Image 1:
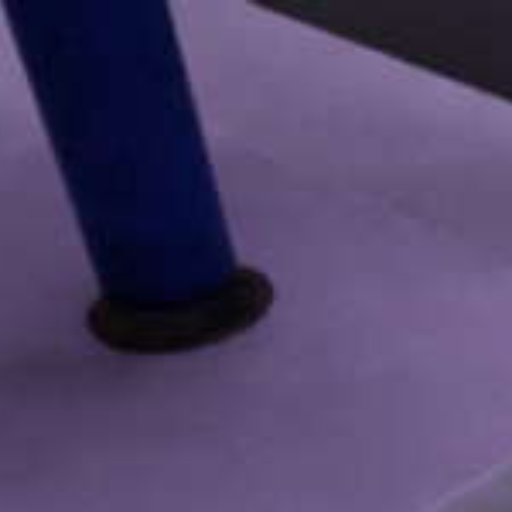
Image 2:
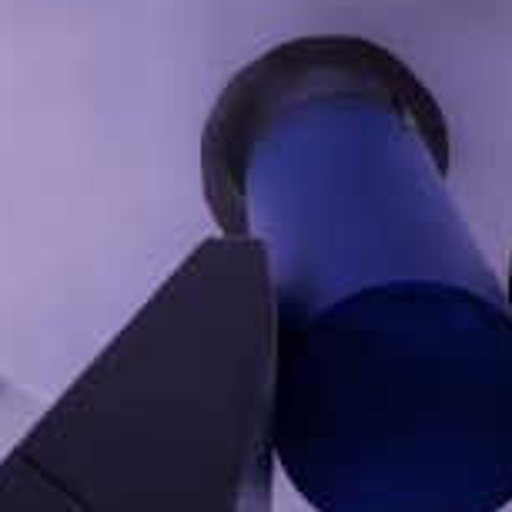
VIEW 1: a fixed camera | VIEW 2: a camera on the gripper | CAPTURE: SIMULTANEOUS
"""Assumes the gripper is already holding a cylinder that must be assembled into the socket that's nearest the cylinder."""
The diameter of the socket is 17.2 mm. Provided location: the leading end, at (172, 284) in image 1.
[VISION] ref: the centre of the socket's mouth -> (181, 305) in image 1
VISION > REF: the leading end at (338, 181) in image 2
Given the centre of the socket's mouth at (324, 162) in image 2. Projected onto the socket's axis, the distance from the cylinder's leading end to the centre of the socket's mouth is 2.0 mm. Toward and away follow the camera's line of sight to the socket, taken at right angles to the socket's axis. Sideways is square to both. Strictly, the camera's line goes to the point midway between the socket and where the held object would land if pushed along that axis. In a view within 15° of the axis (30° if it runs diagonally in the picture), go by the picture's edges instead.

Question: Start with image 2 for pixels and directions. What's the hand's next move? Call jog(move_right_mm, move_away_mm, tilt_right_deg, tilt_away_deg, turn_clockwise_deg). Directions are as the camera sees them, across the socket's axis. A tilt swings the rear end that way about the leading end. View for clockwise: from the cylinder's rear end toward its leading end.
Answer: jog(-0.6, -1.5, 1, 0, 0)
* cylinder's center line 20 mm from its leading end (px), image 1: (122, 119)
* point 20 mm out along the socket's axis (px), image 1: (129, 141)
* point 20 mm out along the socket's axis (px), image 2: (348, 229)
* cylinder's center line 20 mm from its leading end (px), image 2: (360, 253)
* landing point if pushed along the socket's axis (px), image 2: (336, 175)
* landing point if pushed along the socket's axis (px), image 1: (177, 299)
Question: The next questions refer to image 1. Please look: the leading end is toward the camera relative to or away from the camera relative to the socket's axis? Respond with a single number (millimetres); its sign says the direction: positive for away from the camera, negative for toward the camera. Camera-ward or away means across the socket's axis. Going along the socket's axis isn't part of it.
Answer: 1.6
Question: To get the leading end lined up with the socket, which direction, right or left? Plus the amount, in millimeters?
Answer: 0.3 mm right
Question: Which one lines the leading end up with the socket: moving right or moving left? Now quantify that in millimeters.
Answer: 0.3 mm right
